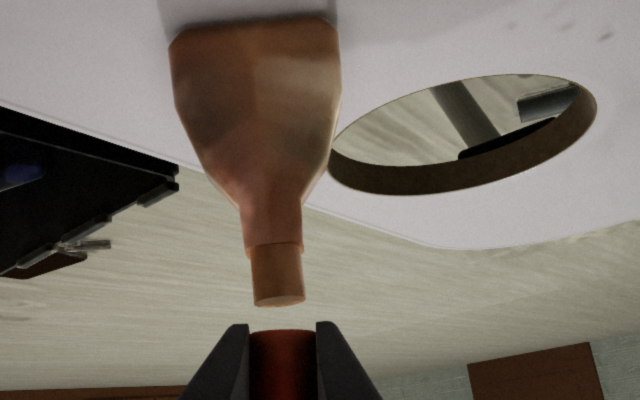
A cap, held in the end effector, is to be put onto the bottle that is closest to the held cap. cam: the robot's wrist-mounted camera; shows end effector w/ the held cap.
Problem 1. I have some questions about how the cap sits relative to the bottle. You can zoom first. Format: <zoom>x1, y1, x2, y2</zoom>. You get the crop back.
<zoom>190, 220, 370, 400</zoom>
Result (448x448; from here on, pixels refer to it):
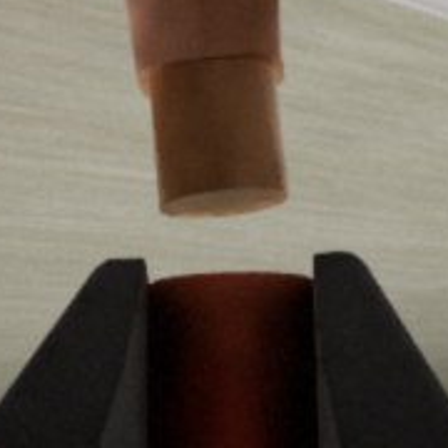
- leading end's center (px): (231, 279)
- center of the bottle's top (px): (224, 203)
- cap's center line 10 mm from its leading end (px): (233, 428)
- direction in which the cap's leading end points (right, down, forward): [-0.03, -0.95, 0.30]
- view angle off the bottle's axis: 78 degrees
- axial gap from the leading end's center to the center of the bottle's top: 5.4 mm
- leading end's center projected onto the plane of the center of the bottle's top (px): (223, 202)
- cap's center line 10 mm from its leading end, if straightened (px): (246, 427)
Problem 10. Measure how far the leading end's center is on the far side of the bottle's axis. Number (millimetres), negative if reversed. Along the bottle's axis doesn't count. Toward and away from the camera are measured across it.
-0.3
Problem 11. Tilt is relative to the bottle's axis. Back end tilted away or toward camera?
away
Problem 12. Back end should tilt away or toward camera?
toward
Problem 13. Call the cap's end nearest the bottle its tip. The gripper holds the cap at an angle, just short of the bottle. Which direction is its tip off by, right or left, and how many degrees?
Right, 5 degrees
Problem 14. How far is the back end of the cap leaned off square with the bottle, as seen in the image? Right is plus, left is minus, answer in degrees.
-5°
